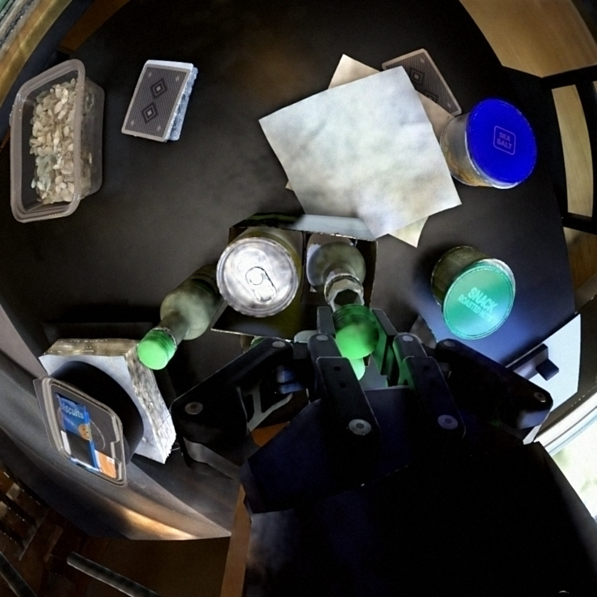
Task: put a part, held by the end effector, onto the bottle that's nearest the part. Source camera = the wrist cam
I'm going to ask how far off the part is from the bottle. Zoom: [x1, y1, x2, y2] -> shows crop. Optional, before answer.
[310, 270, 410, 370]
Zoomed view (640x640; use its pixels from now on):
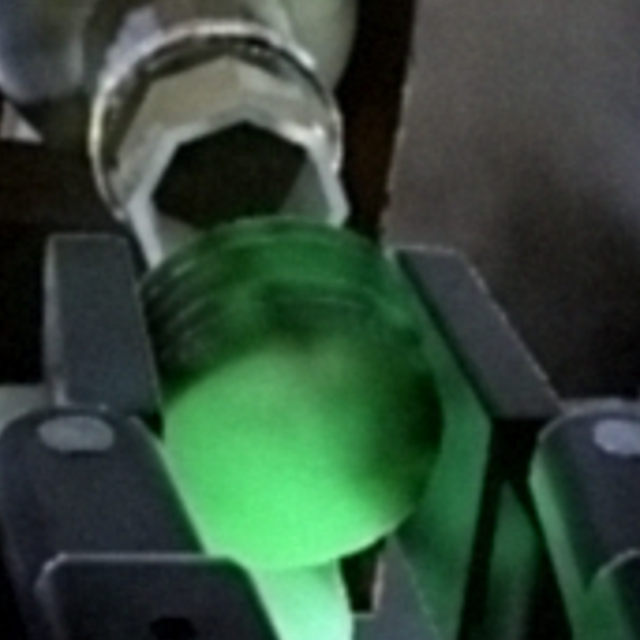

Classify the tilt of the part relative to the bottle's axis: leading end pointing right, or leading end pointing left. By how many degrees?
Right, 4°

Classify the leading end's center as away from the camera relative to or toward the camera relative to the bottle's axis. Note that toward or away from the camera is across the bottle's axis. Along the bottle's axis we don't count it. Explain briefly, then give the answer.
Leading end at x=264, y=330, bottle at x=238, y=210
Gap along the axis ≈ 17.9 mm
Pushed straight on, it lands at x=238, y=246
Its miss has a component of 34.4 px away from the camera
Scale that way ≈ 9.74 px/mm
Offset = 34.4 / 9.74 = 3.5 mm
Final answer: Away

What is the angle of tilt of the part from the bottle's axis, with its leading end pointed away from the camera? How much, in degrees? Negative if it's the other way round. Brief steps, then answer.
Leading end at x=264, y=330
10 mm back along its center line: x=279, y=405
If it were straight, that would be at x=281, y=384
The difference has a component of 20.6 px away from the camera
At about 10.72 px/mm, that's 20.6 / 10.72 = 1.9 mm
Its rear end leans asin(1.9 / 10) = 11° that way, so its leading end points toward the camera
Final answer: -11

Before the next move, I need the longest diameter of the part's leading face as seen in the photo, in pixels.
298 px

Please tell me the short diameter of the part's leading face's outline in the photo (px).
231 px

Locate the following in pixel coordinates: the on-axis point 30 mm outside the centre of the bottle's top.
x=285, y=355

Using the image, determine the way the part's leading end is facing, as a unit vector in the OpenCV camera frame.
[0.02, -0.55, 0.84]

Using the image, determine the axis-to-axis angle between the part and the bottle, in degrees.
12°
